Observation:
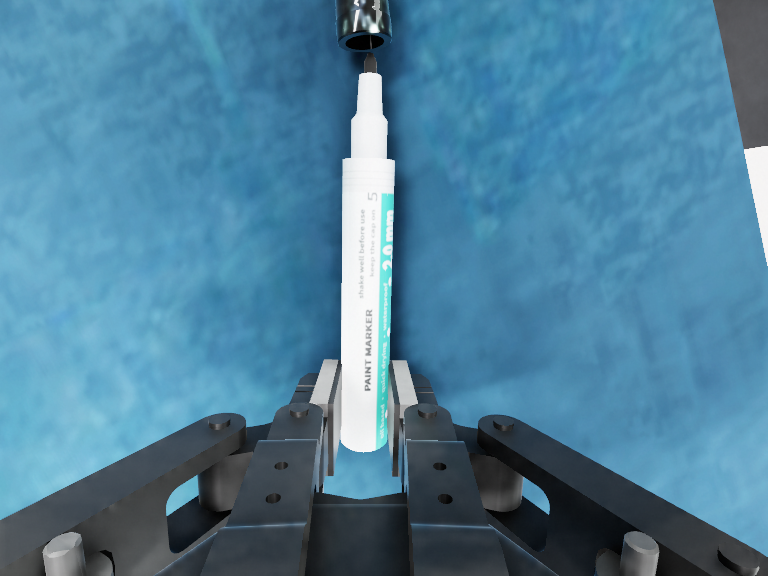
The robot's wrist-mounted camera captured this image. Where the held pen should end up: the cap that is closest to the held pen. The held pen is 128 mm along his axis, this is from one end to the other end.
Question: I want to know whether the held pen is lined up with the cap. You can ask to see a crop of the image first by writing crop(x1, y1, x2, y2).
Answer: crop(320, 0, 450, 130)
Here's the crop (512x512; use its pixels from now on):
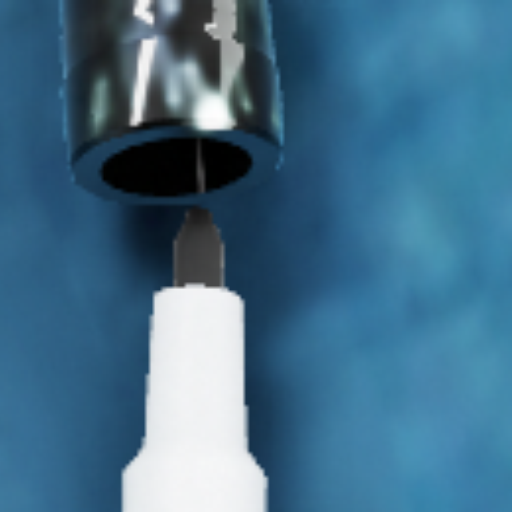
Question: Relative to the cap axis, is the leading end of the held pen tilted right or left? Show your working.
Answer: Leading end at (199, 208)
20 mm back along its center line: (195, 481)
If it were straight, that would be at (220, 480)
The difference has a component of 25.0 px left
At about 12.64 px/mm, that's 25.0 / 12.64 = 2.0 mm
Its tail end leans asin(2.0 / 20) = 6° that way, so its leading end points right
So: right
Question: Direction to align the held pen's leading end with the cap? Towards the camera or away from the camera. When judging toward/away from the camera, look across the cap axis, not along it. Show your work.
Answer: Leading end at (199, 208), cap at (176, 168)
Gap along the axis ≈ 2.4 mm
Pushed straight in, it lands at (196, 175)
Its miss has a component of 9.2 px away from the camera
Scale that way ≈ 4.98 px/mm
Offset = 9.2 / 4.98 = 1.8 mm
So: towards
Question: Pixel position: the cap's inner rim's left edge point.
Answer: (99, 174)
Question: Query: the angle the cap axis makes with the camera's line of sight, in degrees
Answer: 71
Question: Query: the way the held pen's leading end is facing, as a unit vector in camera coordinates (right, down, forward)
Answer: [0.02, -0.98, -0.17]
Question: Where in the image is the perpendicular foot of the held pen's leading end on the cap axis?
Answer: (179, 201)
